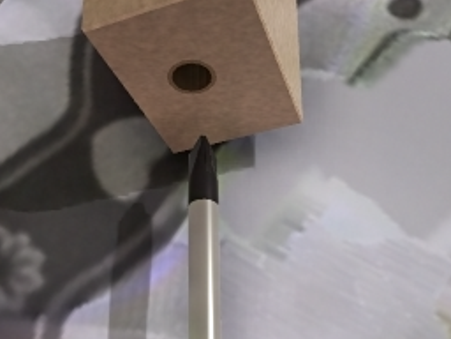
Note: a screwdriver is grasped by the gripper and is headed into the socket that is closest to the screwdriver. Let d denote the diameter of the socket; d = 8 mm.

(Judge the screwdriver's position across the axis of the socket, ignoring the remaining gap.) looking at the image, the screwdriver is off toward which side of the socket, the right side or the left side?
the right side
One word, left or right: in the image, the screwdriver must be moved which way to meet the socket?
left
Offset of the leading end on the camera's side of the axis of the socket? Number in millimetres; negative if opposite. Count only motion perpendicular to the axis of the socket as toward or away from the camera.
-8.9
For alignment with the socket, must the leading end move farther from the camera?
no
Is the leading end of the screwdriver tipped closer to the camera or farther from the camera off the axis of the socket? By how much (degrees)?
3 degrees farther
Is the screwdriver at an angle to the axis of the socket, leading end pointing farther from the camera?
yes
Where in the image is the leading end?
(202, 137)
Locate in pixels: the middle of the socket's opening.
(191, 77)
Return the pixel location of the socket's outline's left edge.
(171, 77)
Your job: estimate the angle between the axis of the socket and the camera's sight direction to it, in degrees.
50
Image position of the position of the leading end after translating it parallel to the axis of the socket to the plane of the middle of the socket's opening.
(202, 106)
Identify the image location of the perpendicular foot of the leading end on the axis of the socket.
(191, 109)
